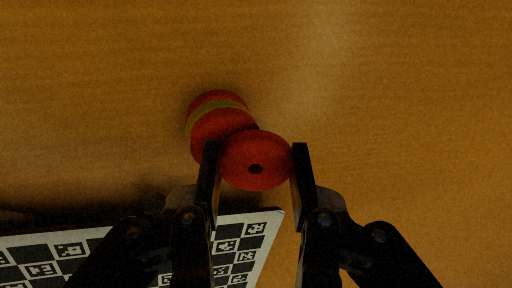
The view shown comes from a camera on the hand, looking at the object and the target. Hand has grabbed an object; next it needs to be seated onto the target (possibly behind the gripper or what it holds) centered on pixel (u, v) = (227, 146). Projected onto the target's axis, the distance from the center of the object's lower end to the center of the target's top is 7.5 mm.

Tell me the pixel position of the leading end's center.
(255, 155)
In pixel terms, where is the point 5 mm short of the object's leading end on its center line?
(255, 162)
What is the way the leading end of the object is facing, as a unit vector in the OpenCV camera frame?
[0.00, -0.69, 0.72]
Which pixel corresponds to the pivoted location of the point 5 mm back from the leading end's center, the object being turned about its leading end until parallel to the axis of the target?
(258, 162)
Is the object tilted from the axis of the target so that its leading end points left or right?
right
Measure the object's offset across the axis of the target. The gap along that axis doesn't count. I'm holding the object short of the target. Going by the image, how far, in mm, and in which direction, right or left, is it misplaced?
12.1 mm, right
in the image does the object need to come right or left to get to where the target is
left
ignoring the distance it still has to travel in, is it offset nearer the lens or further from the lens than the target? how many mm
further from the lens, 6.0 mm
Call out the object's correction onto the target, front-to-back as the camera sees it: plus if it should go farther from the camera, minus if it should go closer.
-6.0 mm
